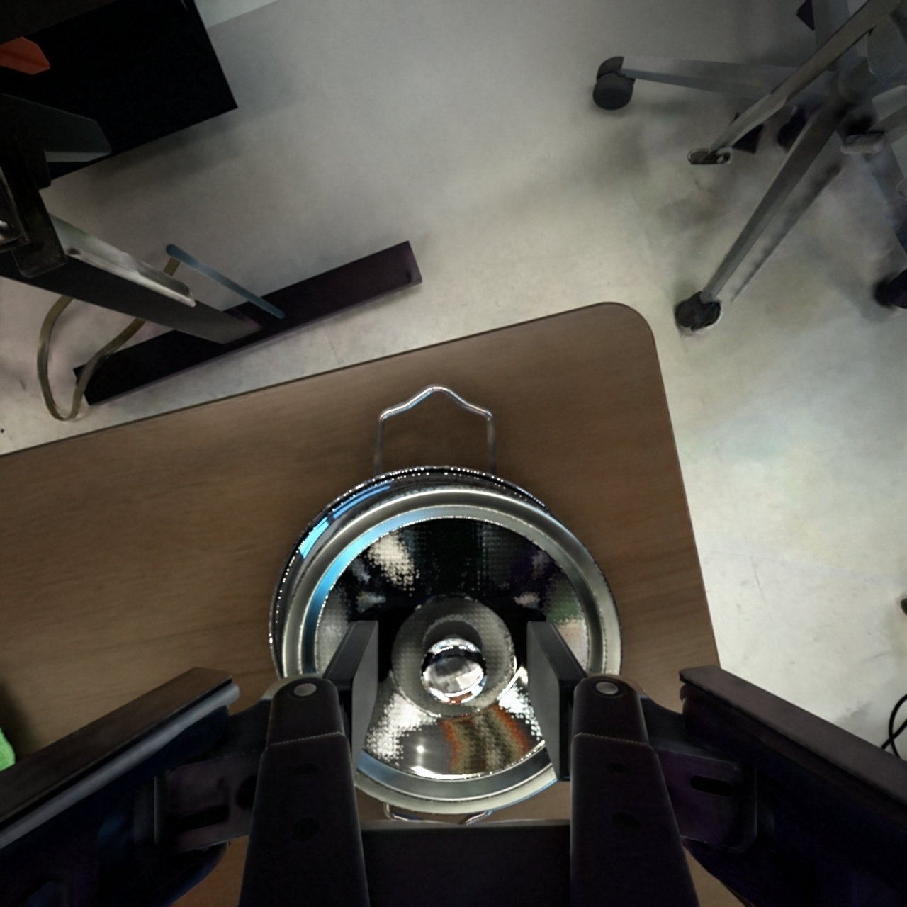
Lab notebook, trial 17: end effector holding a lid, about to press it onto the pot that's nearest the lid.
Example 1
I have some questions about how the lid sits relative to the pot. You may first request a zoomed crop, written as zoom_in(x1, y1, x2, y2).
zoom_in(240, 347, 800, 907)
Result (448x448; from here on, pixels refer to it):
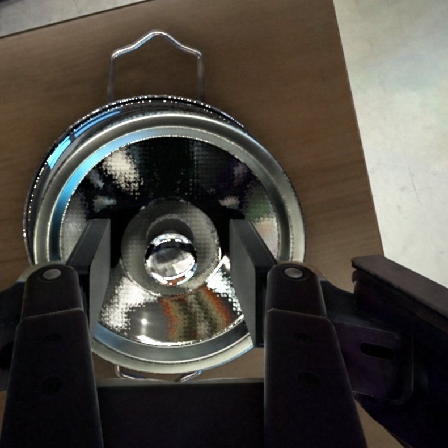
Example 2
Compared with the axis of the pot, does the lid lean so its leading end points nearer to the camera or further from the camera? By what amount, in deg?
1.0 degrees further
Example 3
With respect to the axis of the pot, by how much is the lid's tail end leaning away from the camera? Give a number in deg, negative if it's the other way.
-1.0
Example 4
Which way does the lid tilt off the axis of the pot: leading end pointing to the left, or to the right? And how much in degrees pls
0.7 degrees right
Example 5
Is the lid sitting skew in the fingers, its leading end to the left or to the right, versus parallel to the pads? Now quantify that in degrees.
0.3 degrees right
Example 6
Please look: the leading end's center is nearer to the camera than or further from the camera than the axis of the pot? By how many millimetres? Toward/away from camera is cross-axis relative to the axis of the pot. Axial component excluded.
5.4 mm further
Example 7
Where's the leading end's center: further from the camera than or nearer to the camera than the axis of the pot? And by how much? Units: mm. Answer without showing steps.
5.4 mm further
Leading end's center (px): (170, 242)
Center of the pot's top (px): (157, 227)
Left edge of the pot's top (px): (21, 231)
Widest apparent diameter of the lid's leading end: 228 px
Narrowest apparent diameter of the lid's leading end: 219 px
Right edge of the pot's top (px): (290, 223)
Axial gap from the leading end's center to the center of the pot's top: 1.3 mm
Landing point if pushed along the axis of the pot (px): (170, 240)
